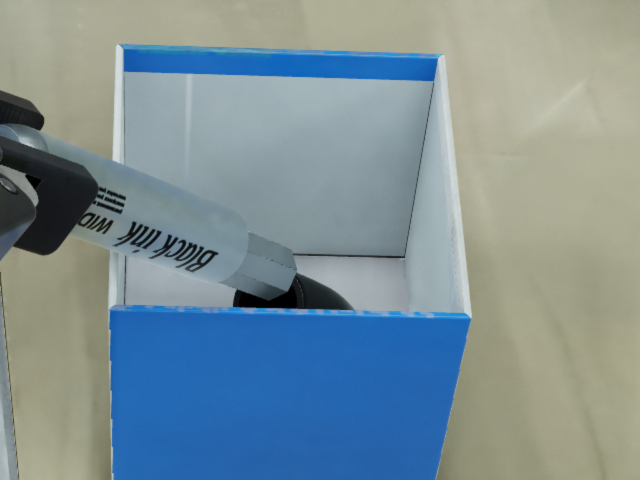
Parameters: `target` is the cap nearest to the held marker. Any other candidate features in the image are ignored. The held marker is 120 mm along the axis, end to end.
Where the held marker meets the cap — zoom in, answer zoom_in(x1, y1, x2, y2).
zoom_in(140, 140, 370, 370)
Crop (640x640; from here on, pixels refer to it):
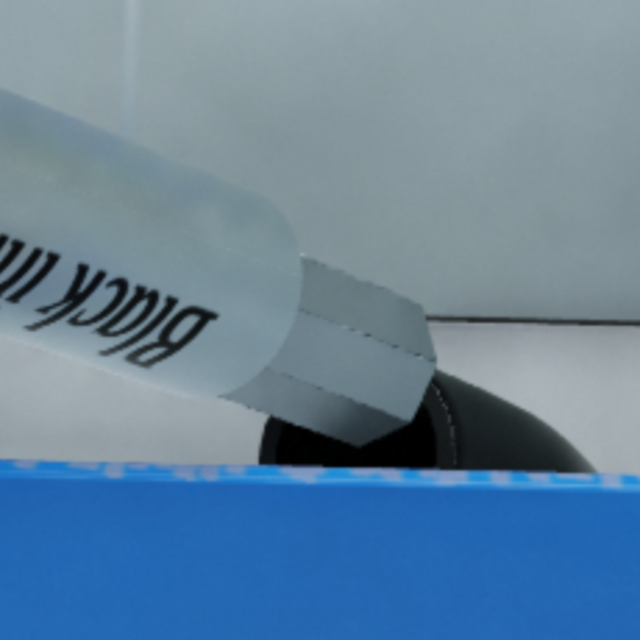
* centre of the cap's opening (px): (355, 456)
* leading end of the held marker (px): (367, 365)
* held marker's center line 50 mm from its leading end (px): (71, 254)
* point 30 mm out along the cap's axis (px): (213, 402)
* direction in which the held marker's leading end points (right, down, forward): [0.52, 0.21, 0.83]
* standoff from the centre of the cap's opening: 3.9 mm
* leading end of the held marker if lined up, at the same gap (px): (337, 449)
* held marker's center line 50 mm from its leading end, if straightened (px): (122, 263)
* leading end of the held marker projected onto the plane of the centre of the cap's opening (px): (385, 372)
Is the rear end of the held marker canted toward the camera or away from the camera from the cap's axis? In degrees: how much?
away, 6 degrees
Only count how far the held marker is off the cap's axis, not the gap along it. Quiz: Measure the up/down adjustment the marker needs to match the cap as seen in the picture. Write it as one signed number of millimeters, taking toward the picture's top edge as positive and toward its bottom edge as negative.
-8.8 mm
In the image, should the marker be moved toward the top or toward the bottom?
Bottom
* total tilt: 7 degrees
